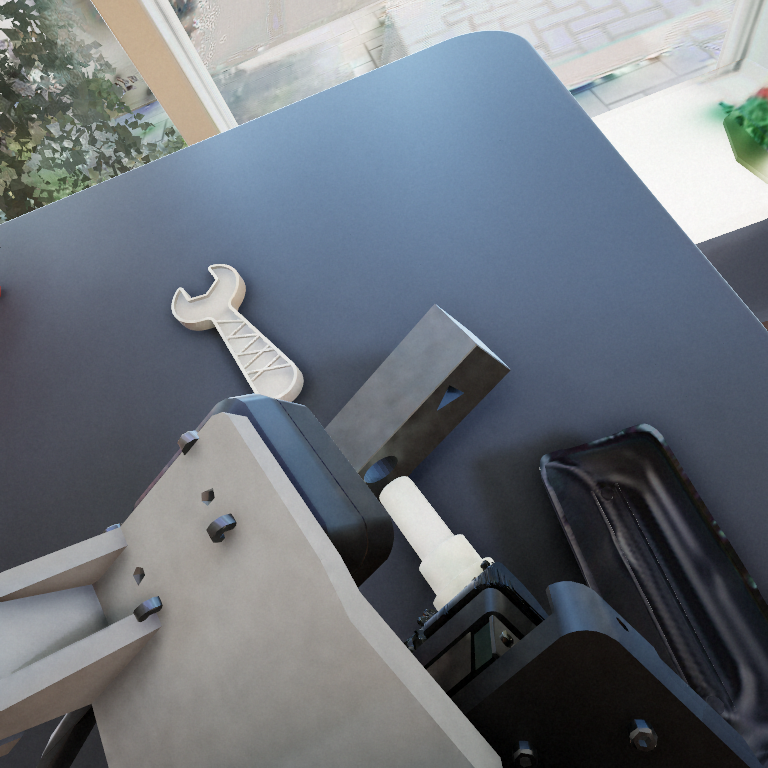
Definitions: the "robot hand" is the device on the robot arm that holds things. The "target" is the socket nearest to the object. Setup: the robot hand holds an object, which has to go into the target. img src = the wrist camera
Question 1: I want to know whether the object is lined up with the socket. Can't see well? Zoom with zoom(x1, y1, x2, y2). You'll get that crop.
zoom(310, 420, 510, 620)
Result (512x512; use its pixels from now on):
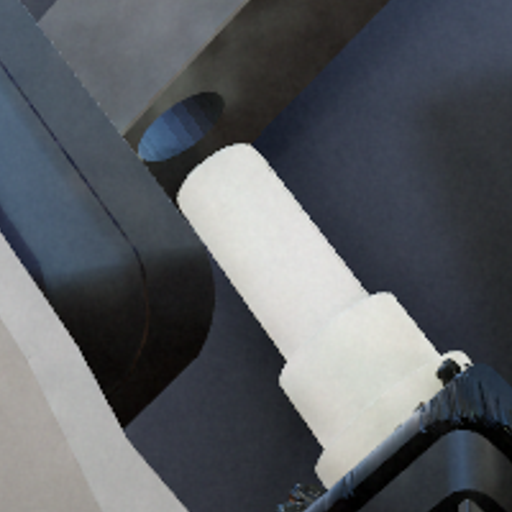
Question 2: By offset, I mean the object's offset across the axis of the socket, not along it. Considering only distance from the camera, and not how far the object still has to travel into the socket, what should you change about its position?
Move it closer to the camera
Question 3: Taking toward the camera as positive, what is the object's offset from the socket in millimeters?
-2 mm
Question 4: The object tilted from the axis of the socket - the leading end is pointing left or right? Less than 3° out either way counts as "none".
none
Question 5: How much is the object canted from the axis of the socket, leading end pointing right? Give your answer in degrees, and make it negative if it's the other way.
-1
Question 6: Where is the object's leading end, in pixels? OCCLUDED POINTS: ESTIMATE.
x=214, y=173
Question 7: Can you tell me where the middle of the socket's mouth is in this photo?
x=181, y=127
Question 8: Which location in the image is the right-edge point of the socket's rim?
x=223, y=97
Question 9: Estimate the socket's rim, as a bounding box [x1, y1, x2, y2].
[138, 91, 224, 161]
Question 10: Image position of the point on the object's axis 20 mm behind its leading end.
x=287, y=273
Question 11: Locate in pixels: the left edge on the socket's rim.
x=140, y=157
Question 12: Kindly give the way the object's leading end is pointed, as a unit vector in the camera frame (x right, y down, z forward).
[-0.55, -0.65, 0.53]
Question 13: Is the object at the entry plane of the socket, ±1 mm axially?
no
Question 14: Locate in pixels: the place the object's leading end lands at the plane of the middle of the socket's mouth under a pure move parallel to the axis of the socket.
x=184, y=131
